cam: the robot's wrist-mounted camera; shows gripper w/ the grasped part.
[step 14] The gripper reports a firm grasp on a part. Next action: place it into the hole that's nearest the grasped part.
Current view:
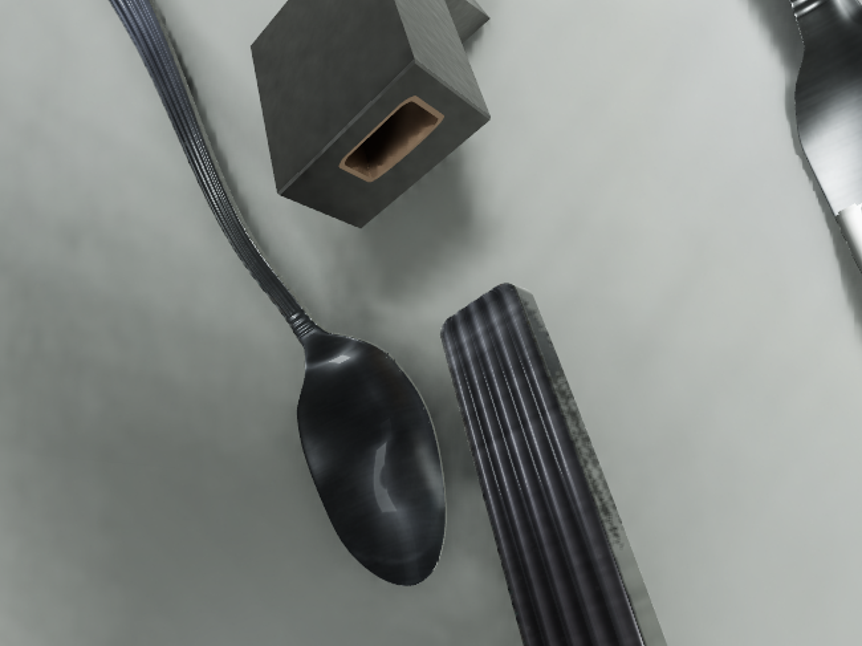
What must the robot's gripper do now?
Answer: Move the part 5 mm left and 4 mm to the far side. Then guide it straight in.
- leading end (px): [482, 305]
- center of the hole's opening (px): [390, 142]
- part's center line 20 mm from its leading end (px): [535, 471]
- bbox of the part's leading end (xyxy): [438, 278, 528, 330]
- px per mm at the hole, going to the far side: 5.0
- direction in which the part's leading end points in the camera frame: [-0.26, -0.88, 0.40]
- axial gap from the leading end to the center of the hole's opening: 32 mm
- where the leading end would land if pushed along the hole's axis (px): [418, 110]
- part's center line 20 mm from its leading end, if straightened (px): [536, 470]
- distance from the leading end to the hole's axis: 6 mm
